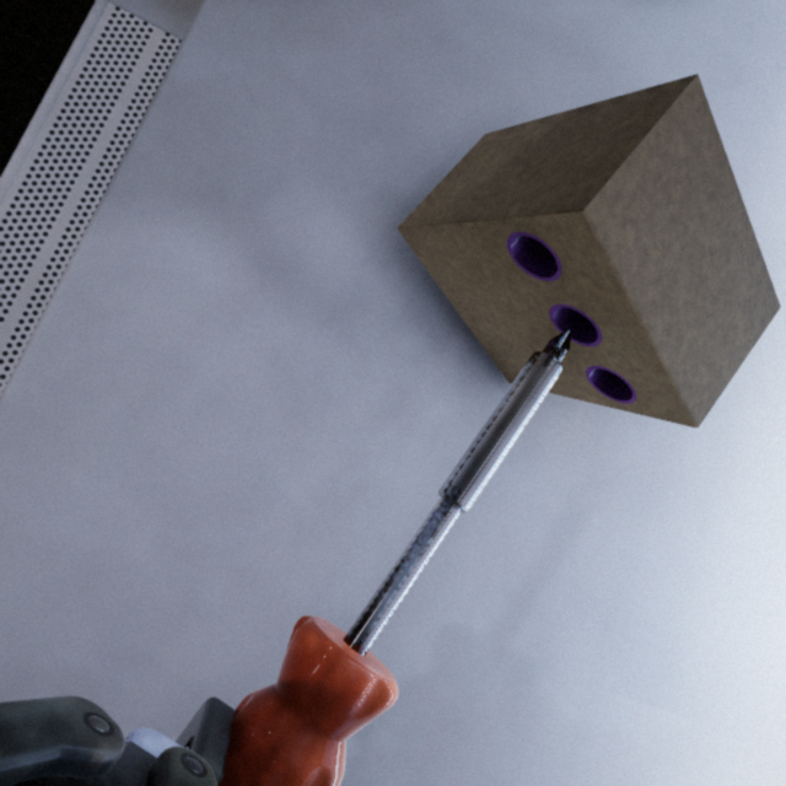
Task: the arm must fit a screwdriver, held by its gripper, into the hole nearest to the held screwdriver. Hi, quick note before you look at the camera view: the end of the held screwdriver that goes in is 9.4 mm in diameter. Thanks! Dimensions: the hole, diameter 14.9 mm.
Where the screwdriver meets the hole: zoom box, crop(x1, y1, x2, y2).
crop(460, 250, 630, 420)
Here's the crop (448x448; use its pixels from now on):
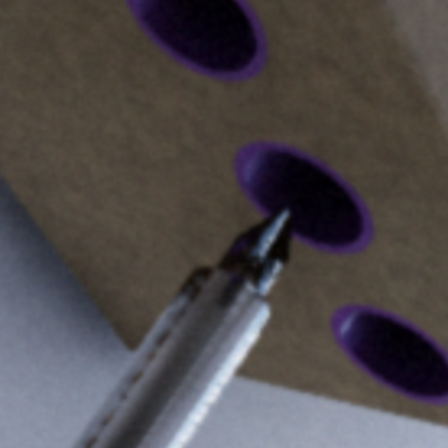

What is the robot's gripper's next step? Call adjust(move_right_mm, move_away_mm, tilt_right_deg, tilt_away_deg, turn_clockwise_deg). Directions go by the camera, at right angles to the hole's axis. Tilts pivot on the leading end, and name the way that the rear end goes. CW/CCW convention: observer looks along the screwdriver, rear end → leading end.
adjust(0.4, 5.5, -4, -2, 0)
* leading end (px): (287, 211)
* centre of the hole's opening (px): (302, 198)
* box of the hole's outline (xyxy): [244, 150, 362, 245]
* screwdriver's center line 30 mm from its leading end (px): (135, 435)
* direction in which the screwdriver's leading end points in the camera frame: [0.58, -0.79, 0.21]
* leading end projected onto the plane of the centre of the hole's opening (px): (315, 176)
